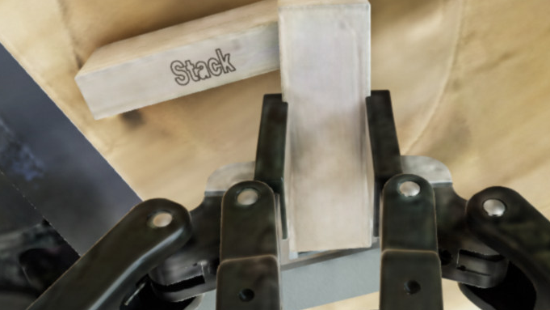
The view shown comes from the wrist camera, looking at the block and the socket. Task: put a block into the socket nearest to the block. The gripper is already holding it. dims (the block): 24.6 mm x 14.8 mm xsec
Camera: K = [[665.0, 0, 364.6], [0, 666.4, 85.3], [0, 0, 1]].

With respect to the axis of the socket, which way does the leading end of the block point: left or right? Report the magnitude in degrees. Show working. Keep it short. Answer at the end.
Leading end at [329, 237]
50 mm back along its center line: [325, 85]
If it were straight, that would be at [286, 97]
The difference has a component of 40.7 px right
At about 3.55 px/mm, that's 40.7 / 3.55 = 11.5 mm
Its tail end leans asin(11.5 / 50) = 13° that way, so its leading end points left
Answer: Left, 13°
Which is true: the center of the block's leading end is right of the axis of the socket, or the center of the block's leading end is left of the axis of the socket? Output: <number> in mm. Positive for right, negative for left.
0.4
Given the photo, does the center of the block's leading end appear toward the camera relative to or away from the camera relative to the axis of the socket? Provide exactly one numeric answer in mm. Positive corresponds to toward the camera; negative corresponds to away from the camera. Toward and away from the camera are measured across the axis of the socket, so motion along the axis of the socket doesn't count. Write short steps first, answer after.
Leading end at [329, 237], socket at [327, 234]
Gap along the axis ≈ 5.2 mm
Pushed straight in, it lands at [333, 250]
Its miss has a component of 16.6 px toward the camera
Scale that way ≈ 1.92 px/mm
Offset = 16.6 / 1.92 = 8.6 mm
Answer: 8.6
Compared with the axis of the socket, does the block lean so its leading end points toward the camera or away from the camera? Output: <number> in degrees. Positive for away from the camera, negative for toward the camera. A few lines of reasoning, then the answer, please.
If it were straight, the block would be seen about 53° from end-on
It's seen about 57° from end-on
Its tail end leans 57 - 53 = 4° away from the camera, so its leading end points toward the camera
Answer: -4
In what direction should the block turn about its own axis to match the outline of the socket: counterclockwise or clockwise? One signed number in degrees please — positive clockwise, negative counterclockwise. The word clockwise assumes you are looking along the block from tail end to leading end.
2
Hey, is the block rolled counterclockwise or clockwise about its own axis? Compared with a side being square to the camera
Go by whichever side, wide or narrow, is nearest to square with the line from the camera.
Counterclockwise
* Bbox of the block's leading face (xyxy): [289, 222, 371, 253]
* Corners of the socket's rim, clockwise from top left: [289, 229], [363, 211], [368, 240], [288, 259]
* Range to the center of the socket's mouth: 22.3 cm
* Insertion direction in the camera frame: [0.22, 0.88, 0.43]
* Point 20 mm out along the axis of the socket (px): [312, 184]
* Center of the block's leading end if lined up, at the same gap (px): [323, 222]
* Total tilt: 14°
